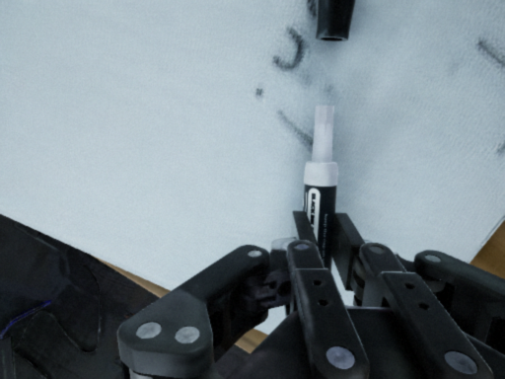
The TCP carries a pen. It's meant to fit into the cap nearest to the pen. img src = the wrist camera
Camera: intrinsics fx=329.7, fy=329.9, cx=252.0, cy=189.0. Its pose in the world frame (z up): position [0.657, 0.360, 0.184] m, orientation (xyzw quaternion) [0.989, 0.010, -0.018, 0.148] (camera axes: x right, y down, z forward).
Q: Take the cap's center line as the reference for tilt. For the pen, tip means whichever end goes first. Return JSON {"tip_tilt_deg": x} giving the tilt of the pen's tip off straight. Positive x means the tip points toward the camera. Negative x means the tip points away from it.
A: {"tip_tilt_deg": -6}

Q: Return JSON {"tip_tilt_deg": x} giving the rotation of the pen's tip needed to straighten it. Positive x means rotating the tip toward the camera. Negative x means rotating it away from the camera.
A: {"tip_tilt_deg": 6}

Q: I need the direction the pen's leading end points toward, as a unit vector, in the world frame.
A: [0.00, 0.99, -0.12]

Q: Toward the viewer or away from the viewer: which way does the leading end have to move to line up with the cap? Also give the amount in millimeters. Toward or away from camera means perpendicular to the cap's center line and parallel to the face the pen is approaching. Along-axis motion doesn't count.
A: Can't tell exactly from this view: probably between 0.0 mm and 13.0 mm away. I'd look again from closer, or from another side.

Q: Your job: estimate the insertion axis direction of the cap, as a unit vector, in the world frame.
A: [0.06, 1.00, 0.00]

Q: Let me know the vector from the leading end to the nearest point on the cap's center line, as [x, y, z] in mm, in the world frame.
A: [-0.5, 0.0, -2.9]

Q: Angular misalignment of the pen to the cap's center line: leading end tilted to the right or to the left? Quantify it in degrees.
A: Left, 4°

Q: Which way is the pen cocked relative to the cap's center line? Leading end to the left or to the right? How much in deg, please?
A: Left, 4°

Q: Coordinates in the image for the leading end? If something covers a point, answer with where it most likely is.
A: (324, 106)

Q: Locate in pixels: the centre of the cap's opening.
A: (331, 39)

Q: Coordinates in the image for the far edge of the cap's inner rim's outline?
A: (331, 40)

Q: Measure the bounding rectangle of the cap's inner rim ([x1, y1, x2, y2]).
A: [320, 37, 342, 40]

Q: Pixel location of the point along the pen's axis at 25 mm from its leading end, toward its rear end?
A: (321, 157)

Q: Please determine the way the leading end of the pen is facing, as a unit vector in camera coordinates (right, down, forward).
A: [0.02, -0.98, -0.18]

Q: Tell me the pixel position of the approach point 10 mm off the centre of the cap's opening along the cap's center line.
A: (328, 62)

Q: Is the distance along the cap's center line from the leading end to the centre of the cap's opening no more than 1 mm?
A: No

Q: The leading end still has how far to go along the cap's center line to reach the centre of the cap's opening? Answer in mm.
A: 30.3 mm

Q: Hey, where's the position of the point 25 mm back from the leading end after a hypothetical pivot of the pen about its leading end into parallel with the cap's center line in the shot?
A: (318, 156)

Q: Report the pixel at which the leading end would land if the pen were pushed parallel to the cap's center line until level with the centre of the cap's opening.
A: (333, 38)
